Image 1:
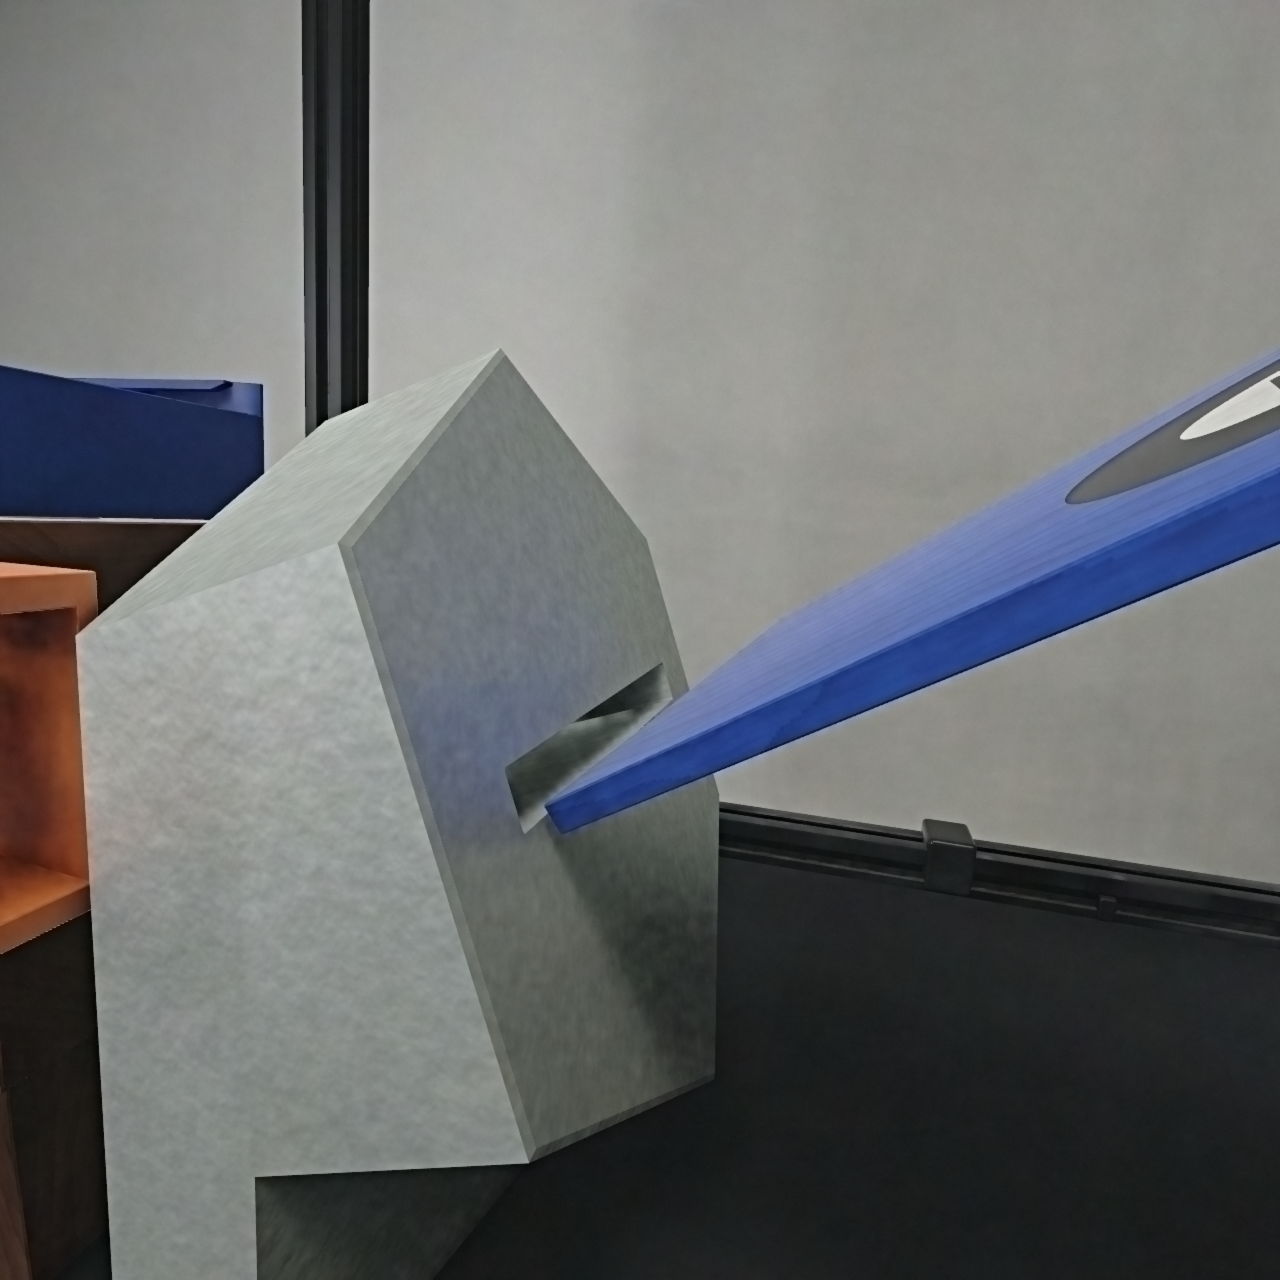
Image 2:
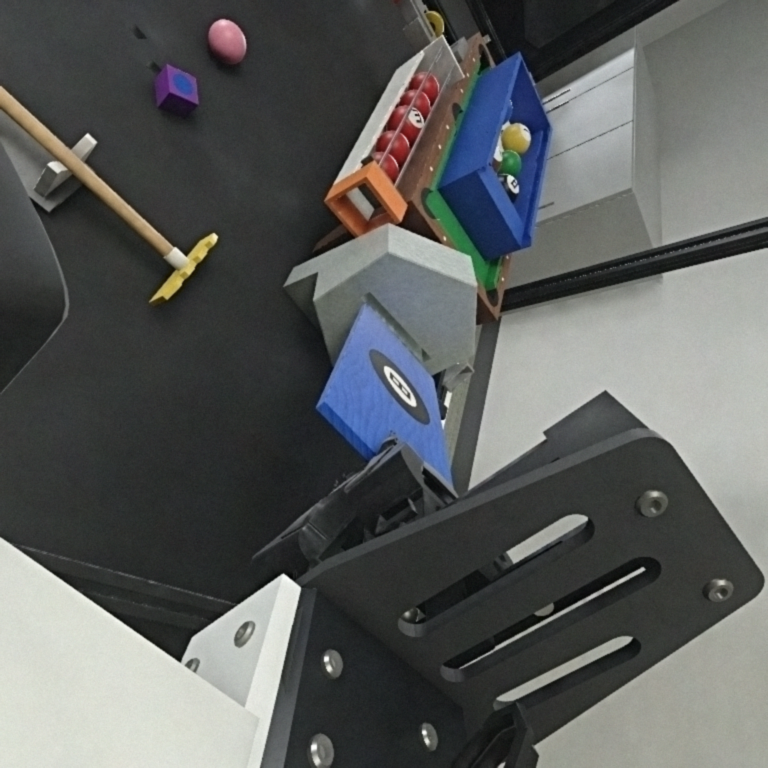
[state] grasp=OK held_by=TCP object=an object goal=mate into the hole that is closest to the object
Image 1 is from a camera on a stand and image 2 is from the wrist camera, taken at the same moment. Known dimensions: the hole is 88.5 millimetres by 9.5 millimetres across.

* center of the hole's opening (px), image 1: (613, 723)
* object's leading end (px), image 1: (695, 702)
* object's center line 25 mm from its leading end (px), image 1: (802, 649)
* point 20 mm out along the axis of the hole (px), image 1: (712, 700)
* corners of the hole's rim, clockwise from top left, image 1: (503, 768), (662, 662), (672, 699), (523, 834)
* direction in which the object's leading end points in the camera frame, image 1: [-0.66, 0.40, 0.64]
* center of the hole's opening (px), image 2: (398, 330)
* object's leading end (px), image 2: (398, 343)
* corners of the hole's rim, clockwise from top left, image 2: (360, 297), (369, 291), (431, 358), (422, 363)
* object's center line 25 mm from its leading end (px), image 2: (398, 353)
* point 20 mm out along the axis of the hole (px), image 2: (398, 346)
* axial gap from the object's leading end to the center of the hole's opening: 16.6 mm
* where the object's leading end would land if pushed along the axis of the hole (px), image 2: (398, 330)
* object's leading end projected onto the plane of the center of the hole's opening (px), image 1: (613, 722)

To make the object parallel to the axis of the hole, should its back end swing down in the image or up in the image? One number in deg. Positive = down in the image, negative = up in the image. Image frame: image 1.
10

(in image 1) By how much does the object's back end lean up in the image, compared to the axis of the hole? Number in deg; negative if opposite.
10

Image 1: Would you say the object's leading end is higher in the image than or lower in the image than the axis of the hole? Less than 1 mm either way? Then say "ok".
ok

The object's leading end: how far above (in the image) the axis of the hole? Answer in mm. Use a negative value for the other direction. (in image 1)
0.2

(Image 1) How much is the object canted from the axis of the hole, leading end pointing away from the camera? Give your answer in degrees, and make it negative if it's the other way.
25

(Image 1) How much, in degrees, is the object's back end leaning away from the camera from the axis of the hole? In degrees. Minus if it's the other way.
-25

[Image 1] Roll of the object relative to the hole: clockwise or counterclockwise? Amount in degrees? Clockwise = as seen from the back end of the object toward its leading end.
5° counterclockwise
